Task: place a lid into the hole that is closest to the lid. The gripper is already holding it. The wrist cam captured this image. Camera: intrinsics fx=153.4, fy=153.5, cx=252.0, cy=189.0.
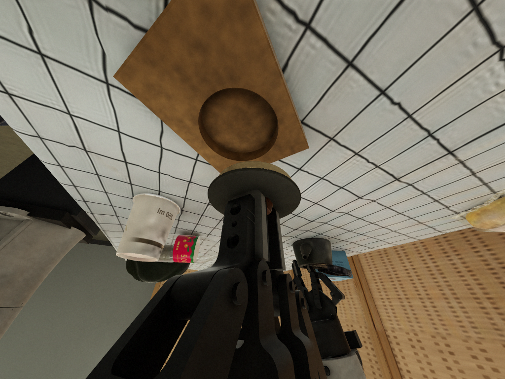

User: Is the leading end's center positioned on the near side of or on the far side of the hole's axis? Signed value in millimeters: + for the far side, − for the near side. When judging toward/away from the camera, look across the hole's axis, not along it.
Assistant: 14.9
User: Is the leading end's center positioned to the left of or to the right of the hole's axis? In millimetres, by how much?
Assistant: Right, 15.0 mm
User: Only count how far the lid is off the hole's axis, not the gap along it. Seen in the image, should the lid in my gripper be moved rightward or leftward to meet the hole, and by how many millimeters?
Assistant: Leftward, 15.0 mm
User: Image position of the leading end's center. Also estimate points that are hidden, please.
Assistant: (254, 188)
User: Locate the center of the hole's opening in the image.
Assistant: (238, 131)
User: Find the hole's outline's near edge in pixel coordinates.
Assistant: (239, 87)
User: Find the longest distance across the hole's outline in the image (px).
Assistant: 81 px
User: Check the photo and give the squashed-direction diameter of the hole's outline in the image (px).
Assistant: 71 px
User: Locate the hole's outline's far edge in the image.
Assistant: (237, 160)
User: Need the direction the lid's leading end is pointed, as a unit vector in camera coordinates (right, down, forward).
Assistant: [0.05, -0.79, 0.61]
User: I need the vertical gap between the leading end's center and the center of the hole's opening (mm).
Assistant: 43.1 mm
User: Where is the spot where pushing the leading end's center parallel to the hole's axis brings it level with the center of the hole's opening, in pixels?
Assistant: (255, 148)
